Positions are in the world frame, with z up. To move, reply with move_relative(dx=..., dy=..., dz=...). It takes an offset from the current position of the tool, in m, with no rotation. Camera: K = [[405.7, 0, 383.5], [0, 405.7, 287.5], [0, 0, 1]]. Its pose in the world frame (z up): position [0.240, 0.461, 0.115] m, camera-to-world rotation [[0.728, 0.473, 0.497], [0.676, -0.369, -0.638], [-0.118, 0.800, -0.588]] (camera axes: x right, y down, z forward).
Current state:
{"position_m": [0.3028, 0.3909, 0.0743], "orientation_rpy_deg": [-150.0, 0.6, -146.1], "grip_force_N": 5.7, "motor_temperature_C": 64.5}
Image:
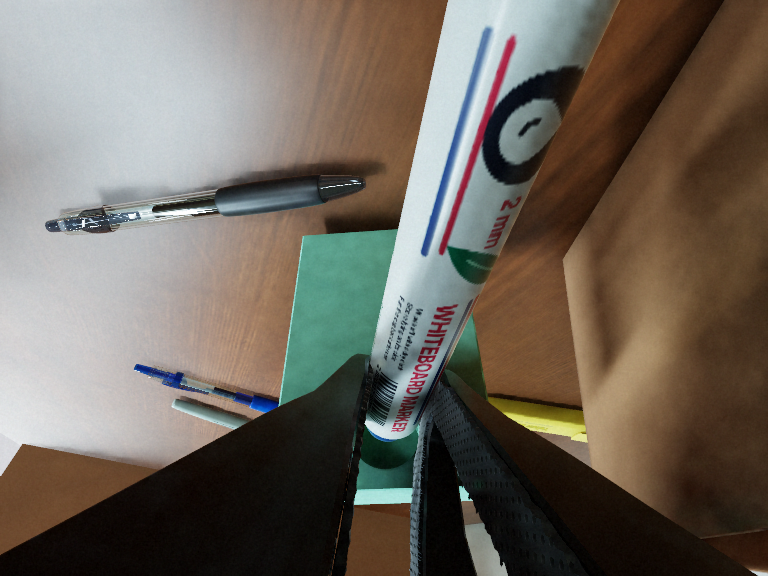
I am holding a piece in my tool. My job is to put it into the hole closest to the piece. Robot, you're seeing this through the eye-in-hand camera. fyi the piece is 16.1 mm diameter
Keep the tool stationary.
move_relative(dx=0.0000, dy=0.0000, dz=0.0000)
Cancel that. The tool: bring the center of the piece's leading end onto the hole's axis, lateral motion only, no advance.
move_relative(dx=0.0000, dy=0.0000, dz=0.0025)
